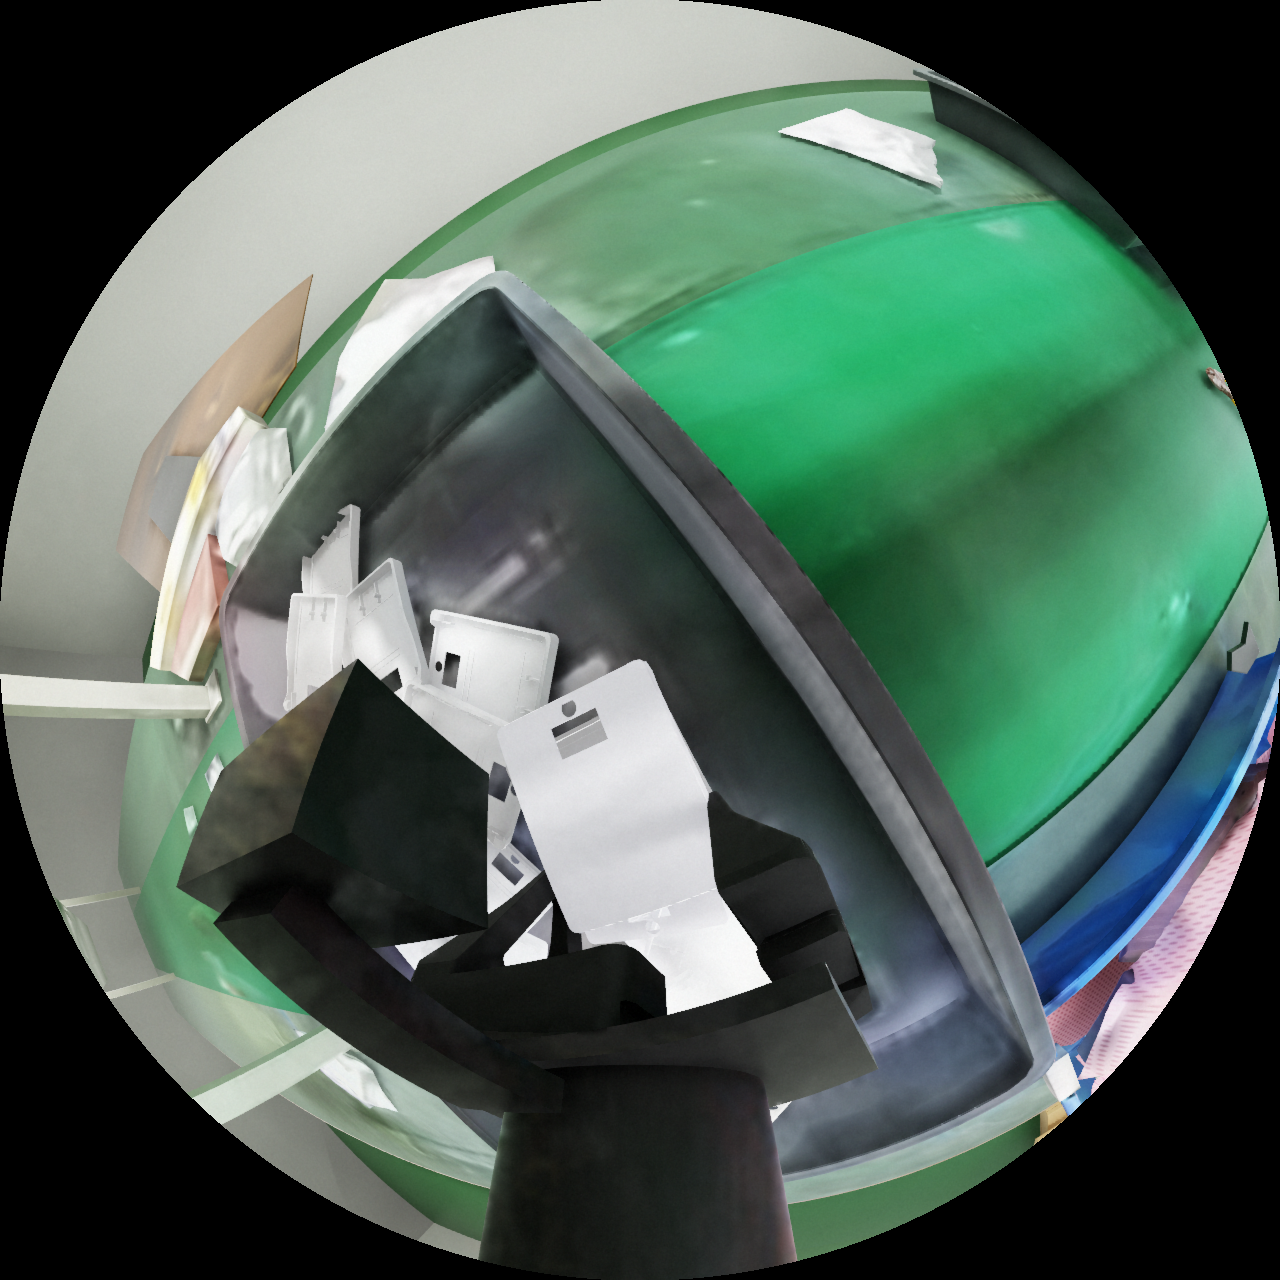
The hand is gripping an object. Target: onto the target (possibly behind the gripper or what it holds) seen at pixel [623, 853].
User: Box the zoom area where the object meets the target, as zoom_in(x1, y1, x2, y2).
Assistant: zoom_in(320, 470, 850, 1000)
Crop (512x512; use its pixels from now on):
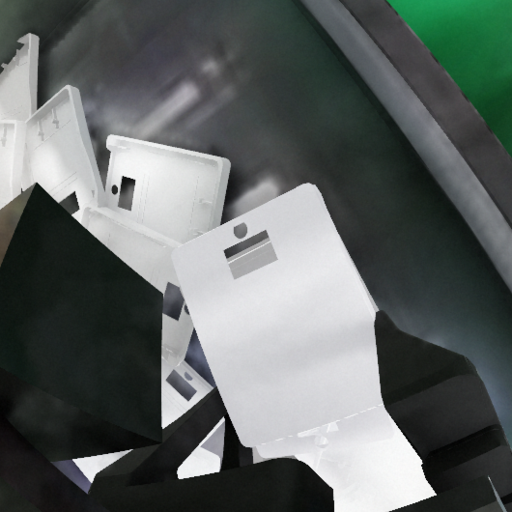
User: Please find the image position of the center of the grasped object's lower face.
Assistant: (284, 319)
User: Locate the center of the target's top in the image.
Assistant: (293, 370)
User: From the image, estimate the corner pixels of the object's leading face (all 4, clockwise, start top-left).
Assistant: (180, 253), (317, 185), (410, 387), (253, 442)
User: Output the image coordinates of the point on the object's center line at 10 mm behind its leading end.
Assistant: (275, 321)
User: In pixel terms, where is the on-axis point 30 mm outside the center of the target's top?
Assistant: (267, 398)
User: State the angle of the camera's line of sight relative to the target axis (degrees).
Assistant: 29°
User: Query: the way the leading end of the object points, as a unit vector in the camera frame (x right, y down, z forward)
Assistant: [0.26, 0.28, 0.92]
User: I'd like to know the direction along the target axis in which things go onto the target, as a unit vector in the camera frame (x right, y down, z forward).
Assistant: [0.28, 0.08, 0.96]
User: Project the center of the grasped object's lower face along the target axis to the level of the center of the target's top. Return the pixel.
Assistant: (294, 311)
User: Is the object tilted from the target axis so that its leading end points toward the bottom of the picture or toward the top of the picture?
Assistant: down
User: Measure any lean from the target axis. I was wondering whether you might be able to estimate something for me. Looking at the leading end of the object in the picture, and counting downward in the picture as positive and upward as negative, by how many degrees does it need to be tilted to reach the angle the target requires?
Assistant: -12°
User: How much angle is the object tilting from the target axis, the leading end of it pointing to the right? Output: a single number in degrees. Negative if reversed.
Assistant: 0
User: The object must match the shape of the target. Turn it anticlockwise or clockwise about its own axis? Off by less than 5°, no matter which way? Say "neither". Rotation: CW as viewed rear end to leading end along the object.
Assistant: clockwise
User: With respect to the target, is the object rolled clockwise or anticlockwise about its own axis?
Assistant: anticlockwise
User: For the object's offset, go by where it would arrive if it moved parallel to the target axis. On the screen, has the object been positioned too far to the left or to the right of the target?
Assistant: It has been positioned too far to the right.
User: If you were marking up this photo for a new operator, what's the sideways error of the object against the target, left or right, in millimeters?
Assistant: Right, 1 mm
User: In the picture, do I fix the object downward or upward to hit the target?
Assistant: Fix it downward in the picture.
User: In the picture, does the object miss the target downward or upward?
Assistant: It misses upward in the picture.
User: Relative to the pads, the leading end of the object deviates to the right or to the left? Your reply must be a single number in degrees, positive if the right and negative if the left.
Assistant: 0
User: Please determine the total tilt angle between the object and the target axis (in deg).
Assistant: 12°
